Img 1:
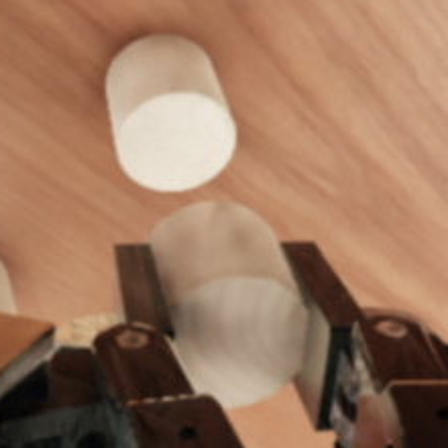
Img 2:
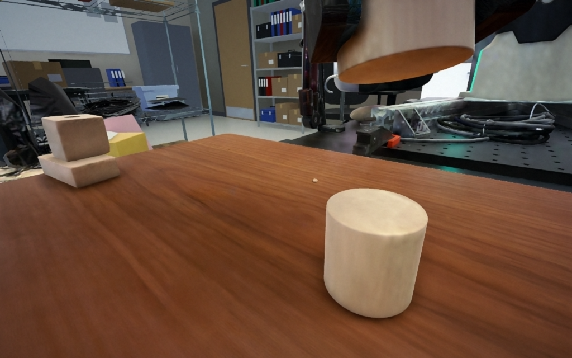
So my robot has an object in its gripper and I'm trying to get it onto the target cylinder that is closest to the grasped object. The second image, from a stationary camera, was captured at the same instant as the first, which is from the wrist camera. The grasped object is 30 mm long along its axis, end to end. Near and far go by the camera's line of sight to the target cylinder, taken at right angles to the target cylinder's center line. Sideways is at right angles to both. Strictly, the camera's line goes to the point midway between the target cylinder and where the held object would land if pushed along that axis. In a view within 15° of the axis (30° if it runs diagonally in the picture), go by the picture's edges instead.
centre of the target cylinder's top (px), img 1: (177, 144)
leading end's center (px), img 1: (209, 262)
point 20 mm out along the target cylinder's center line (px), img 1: (191, 197)
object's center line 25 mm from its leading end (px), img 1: (230, 329)
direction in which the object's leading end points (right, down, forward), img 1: [-0.05, -0.32, 0.94]
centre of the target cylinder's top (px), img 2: (374, 207)
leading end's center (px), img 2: (399, 69)
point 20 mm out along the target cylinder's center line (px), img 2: (381, 142)
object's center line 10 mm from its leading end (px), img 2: (398, 24)
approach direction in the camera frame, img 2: [0.03, 0.93, 0.37]
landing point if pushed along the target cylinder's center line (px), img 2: (381, 211)
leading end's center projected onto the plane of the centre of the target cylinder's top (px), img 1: (180, 154)
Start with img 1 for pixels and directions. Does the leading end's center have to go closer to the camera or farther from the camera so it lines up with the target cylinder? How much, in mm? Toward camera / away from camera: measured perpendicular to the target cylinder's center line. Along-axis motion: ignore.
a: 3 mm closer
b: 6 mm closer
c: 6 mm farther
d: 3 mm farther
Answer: a
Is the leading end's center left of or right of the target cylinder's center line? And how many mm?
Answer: 0 mm
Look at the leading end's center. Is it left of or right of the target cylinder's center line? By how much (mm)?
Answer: 0 mm
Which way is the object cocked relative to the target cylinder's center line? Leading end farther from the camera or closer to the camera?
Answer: farther
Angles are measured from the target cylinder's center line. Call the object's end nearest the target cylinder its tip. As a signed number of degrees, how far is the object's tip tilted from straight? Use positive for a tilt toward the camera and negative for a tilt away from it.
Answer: -14°
